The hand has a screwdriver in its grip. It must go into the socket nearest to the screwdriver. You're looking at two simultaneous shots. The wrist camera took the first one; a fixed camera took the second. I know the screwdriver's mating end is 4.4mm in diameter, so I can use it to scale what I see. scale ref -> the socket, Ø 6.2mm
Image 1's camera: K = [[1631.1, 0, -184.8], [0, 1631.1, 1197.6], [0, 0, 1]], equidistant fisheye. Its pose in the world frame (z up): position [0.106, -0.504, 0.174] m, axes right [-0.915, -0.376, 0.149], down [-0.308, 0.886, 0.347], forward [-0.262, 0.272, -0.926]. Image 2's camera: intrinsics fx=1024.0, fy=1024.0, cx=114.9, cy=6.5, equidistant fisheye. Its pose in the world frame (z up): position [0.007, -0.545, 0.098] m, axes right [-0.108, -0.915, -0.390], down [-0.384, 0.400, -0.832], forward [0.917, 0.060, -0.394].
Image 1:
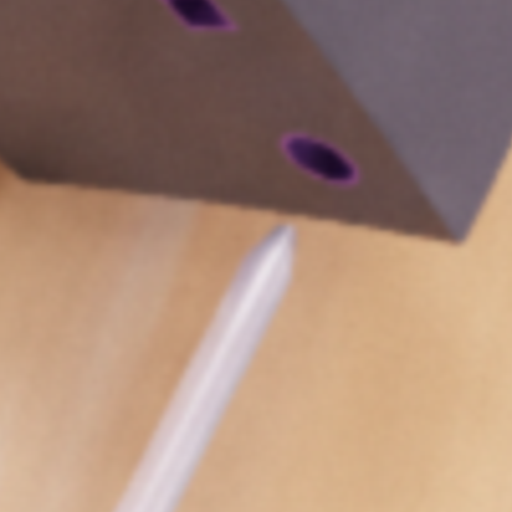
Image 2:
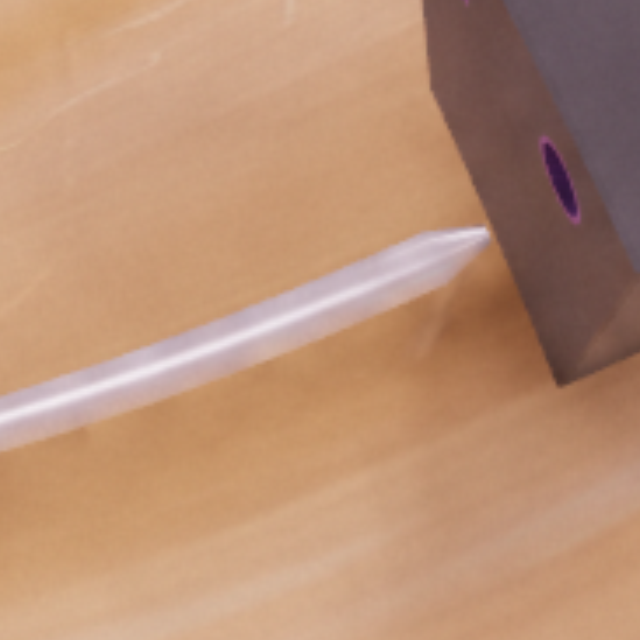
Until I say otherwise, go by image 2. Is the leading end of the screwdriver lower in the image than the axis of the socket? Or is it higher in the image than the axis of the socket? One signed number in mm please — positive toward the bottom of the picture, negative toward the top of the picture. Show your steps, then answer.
Leading end at (487, 233), socket at (559, 179)
Gap along the axis ≈ 6.7 mm
Pushed straight in, it lands at (566, 199)
Its miss has a component of 21.0 px toward the bottom of the picture
Scale that way ≈ 12.86 px/mm
Offset = 21.0 / 12.86 = 1.6 mm
Final answer: +1.6
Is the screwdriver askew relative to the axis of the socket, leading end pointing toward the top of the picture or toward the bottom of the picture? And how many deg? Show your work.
Leading end at (487, 233)
30 mm back along its center line: (130, 381)
If it were straight, that would be at (124, 368)
The difference has a component of 13.7 px toward the bottom of the picture
At about 12.48 px/mm, that's 13.7 / 12.48 = 1.1 mm
Its rear end leans asin(1.1 / 30) = 2° that way, so its leading end points toward the top of the picture
Final answer: up, 2°
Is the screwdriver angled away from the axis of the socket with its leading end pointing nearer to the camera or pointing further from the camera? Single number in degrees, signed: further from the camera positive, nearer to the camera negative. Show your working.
If it were straight, the screwdriver would be seen about 83° from end-on
It's seen about 83° from end-on
Its rear end leans 83 - 83 = 0°
Final answer: 0
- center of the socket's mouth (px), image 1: (320, 160)
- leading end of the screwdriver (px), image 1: (288, 227)
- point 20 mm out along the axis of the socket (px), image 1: (224, 343)
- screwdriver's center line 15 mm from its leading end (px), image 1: (216, 369)
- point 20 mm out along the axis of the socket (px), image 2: (319, 278)
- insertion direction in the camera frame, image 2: [0.92, -0.37, -0.13]
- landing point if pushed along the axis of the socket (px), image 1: (318, 168)
